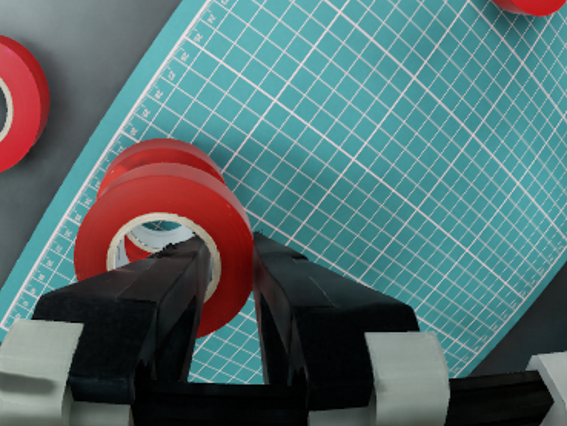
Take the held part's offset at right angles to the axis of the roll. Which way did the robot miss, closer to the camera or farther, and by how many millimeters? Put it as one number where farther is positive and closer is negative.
-6 mm

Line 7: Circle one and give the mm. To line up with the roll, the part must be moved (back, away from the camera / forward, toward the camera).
Back, away from the camera, 6 mm

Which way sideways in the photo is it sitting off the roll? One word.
right

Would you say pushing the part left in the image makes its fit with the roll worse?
No

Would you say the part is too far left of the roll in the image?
No

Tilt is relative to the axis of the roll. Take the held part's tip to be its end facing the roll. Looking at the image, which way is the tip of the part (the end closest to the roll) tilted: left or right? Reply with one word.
right

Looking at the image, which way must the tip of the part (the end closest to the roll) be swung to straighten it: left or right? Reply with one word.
left

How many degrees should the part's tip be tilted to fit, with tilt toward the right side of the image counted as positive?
-6°

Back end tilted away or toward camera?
toward

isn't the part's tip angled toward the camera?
no

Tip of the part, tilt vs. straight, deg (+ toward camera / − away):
-6°
